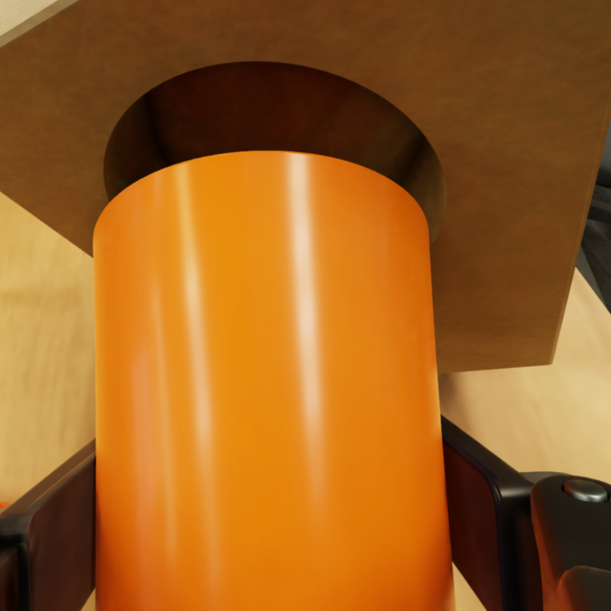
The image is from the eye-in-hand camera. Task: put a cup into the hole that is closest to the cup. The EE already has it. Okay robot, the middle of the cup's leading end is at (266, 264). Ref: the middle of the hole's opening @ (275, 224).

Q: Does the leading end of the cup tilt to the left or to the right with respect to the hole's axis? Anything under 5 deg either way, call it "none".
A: Left
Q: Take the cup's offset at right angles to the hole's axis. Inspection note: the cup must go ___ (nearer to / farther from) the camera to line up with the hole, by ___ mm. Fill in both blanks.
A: Nearer to, 6.2 mm
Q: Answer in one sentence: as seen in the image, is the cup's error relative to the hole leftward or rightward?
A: Its error is leftward.
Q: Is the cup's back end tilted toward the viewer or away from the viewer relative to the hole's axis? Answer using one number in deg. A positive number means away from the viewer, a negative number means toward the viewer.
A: 6
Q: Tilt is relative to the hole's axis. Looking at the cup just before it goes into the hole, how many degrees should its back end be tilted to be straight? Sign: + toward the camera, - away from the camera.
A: +6°
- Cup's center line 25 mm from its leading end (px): (270, 361)
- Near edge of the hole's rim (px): (296, 64)
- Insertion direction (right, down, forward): [0.07, -0.85, 0.53]
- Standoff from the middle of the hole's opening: 7.7 mm
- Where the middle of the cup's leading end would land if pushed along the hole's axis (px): (269, 240)
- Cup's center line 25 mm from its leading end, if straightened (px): (254, 357)
